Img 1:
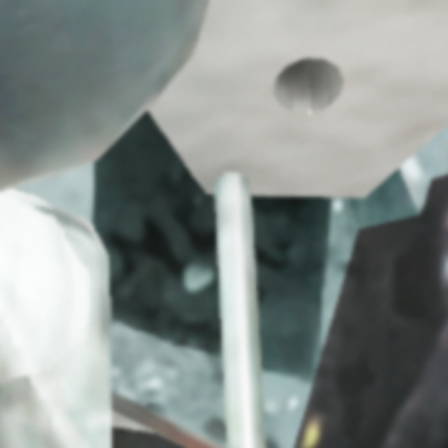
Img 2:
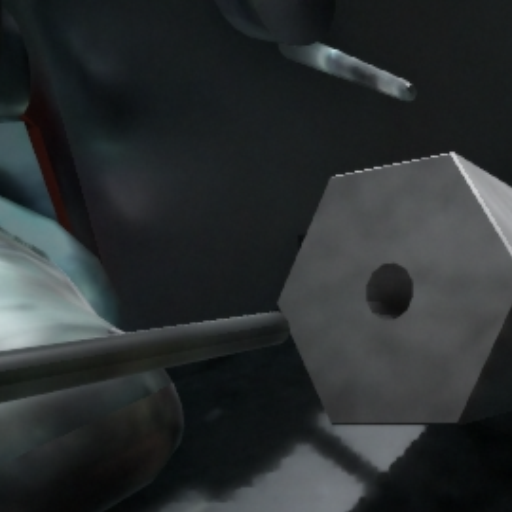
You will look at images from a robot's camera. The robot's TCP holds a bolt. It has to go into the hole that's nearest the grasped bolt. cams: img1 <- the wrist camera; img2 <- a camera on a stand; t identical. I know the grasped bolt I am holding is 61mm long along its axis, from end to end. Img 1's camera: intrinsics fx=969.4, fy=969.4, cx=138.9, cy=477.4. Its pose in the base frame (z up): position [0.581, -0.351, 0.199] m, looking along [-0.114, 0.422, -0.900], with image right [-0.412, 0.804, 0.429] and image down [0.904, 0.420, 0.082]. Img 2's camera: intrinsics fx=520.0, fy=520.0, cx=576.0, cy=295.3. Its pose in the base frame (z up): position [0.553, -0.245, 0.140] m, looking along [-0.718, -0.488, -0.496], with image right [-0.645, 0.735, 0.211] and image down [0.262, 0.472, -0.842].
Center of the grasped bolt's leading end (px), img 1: [232, 179]
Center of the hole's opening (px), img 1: [308, 86]
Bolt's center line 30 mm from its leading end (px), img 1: [244, 407]
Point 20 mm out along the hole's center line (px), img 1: [318, 211]
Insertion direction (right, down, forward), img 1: [0.02, -0.90, 0.44]
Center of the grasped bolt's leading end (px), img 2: [280, 327]
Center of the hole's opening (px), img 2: [389, 291]
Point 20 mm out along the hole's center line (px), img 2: [270, 275]
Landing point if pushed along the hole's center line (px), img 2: [340, 328]
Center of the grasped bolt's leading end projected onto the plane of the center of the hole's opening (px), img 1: [230, 116]
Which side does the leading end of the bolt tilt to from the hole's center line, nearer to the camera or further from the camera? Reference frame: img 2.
Further
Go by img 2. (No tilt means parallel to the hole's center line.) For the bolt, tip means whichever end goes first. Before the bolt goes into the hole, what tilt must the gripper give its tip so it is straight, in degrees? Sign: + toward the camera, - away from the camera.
+4°
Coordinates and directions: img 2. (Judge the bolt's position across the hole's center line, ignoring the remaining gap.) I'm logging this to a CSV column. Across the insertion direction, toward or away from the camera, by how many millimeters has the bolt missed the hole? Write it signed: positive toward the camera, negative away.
-8.4
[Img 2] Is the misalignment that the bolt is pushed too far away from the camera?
Yes
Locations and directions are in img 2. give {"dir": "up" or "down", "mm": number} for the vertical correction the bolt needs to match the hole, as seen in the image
{"dir": "up", "mm": 6.2}
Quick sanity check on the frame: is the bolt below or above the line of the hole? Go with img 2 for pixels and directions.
Below
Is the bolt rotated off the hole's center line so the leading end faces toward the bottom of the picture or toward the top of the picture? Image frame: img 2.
Up
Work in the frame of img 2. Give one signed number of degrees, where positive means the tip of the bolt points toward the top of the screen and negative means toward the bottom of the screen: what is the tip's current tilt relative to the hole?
10
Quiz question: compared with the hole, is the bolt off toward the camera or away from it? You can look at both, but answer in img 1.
Away from it
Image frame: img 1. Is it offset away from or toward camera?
Away
